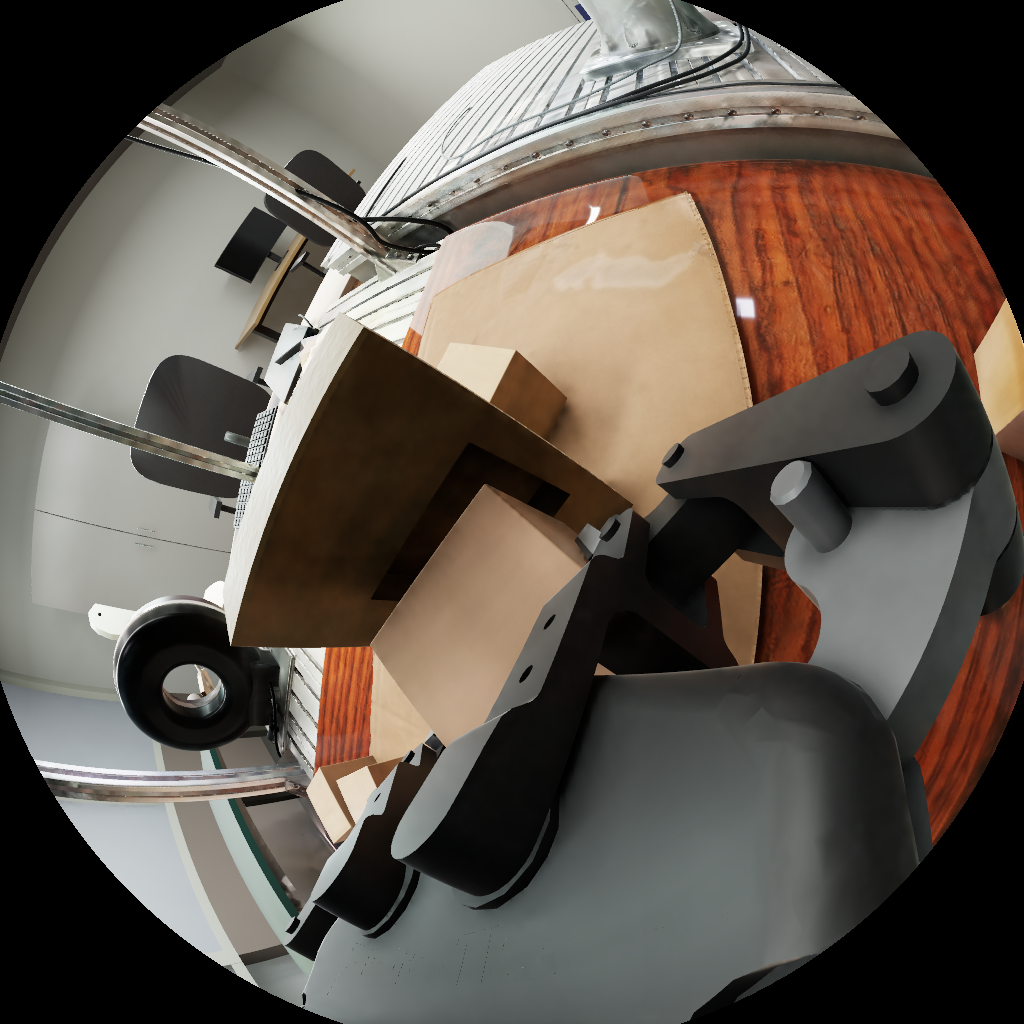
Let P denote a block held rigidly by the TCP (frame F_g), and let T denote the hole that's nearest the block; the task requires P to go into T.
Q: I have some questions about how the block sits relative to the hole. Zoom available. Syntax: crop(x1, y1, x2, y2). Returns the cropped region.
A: crop(280, 340, 730, 790)
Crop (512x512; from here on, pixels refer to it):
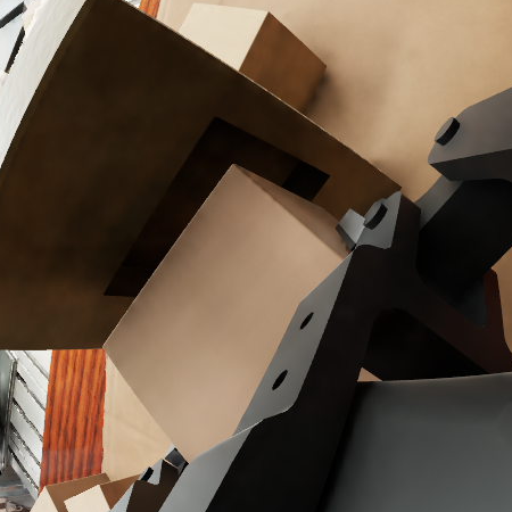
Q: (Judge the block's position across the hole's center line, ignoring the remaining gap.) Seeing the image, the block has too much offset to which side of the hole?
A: The left
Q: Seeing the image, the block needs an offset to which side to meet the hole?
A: The right
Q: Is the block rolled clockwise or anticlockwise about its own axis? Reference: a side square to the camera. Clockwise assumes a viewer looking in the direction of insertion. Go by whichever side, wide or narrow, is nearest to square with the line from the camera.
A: Anticlockwise
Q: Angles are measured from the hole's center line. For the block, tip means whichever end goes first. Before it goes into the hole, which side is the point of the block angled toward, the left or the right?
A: It's angled toward the left.
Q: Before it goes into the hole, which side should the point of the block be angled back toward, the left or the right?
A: It should be angled back toward the right.
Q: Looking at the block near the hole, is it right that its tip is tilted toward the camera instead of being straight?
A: Yes
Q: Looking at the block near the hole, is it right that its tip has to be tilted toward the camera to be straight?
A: No
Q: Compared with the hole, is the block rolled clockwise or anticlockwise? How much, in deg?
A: Clockwise, 4.9 degrees
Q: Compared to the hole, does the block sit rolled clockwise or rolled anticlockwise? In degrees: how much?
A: Clockwise, 4.9 degrees
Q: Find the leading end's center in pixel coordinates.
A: x=225, y=269
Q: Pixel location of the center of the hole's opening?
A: x=227, y=230
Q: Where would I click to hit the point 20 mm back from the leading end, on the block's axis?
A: x=272, y=317
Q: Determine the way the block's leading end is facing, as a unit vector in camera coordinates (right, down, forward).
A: [-0.67, -0.58, 0.46]
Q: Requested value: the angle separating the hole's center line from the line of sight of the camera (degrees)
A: 55.6 degrees
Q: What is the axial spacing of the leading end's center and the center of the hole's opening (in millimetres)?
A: 10.8 mm
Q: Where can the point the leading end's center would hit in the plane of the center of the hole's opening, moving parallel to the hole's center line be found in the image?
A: x=206, y=245
